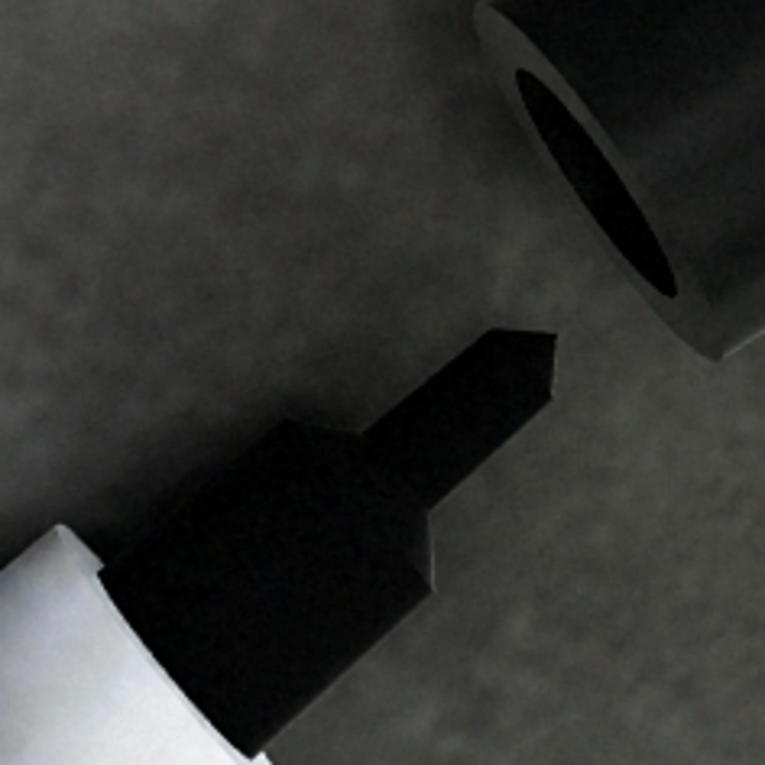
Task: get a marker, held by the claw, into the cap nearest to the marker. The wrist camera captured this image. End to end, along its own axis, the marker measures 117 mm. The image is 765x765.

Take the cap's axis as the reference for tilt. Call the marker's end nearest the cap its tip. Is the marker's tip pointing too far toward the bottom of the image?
No
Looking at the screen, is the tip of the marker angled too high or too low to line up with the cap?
Too high
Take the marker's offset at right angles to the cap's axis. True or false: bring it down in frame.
False
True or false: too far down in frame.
True
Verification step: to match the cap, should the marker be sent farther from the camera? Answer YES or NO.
NO
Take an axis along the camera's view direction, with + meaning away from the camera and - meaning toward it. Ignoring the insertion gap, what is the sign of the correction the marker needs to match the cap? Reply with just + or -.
-
